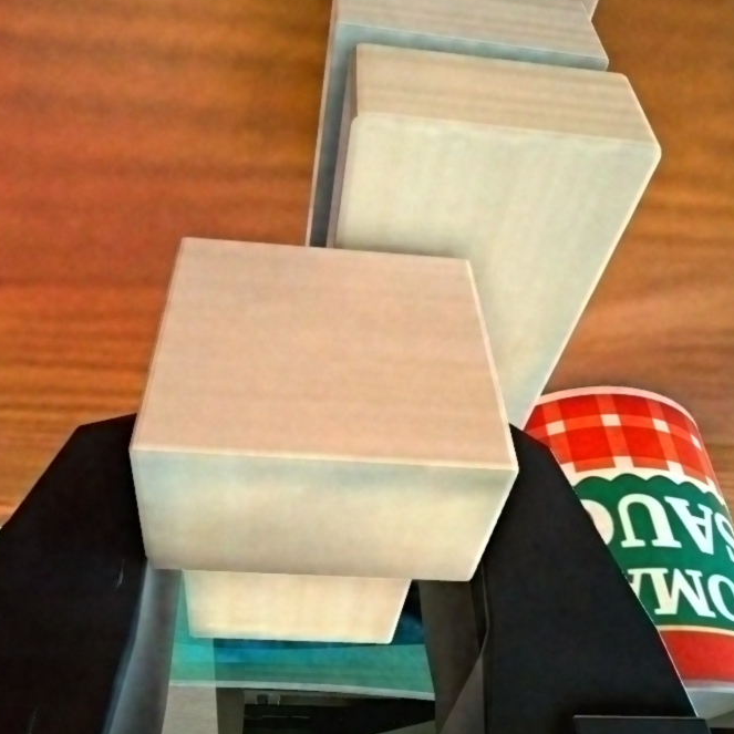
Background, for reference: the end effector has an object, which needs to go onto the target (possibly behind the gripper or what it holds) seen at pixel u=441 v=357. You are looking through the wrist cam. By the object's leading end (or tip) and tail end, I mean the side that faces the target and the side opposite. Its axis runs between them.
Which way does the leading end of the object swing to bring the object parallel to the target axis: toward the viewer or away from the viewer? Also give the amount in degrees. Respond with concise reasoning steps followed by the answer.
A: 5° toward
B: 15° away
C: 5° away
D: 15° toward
If it were straight, the object would be seen about 54° from end-on
It's seen about 49° from end-on
Its tail end leans 54 - 49 = 5° toward the viewer, so its leading end points away from the viewer
=> A

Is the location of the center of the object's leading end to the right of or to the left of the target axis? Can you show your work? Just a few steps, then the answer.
Leading end at (307, 439), target at (441, 357)
Gap along the axis ≈ 4.8 mm
Pushed straight on, it lands at (308, 409)
Its miss has a component of 134.8 px to the left
Scale that way ≈ 7.77 px/mm
Offset = 134.8 / 7.77 = 17.3 mm
=> left

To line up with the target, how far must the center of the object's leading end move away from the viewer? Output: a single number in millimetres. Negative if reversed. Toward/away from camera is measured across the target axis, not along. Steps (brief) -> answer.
Leading end at (307, 439), target at (441, 357)
Gap along the axis ≈ 4.8 mm
Pushed straight on, it lands at (308, 409)
Its miss has a component of 46.8 px away from the viewer
Scale that way ≈ 5.02 px/mm
Offset = 46.8 / 5.02 = 9.3 mm
=> -9.3

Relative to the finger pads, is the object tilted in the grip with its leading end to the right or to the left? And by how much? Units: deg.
0°

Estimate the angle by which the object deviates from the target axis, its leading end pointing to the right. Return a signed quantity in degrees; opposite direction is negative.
-1

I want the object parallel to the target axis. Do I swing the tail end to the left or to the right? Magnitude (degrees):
left, 1°

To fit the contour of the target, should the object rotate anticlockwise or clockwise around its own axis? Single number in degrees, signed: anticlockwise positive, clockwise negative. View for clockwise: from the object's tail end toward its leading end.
-1

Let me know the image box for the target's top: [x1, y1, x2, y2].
[300, 112, 674, 496]

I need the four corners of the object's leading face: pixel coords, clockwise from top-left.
(179, 233), (471, 256), (386, 566), (199, 558)

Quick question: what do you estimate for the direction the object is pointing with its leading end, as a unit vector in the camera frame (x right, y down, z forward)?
[-0.02, -0.72, 0.70]

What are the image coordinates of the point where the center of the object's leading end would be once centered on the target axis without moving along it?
(444, 387)
